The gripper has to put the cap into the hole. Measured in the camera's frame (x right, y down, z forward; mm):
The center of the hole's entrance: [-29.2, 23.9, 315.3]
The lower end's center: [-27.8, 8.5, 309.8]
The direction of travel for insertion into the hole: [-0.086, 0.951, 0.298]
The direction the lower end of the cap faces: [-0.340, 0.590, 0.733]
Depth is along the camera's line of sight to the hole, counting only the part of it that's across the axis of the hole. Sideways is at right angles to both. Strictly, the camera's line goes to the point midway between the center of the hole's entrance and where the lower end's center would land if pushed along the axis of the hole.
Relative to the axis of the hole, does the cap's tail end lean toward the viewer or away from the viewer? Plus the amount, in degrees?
Toward, 34°

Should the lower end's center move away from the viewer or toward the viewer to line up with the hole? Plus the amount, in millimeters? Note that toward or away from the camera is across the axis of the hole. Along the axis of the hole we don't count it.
Away, 0.6 mm

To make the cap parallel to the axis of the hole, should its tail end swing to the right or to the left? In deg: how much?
Left, 14°
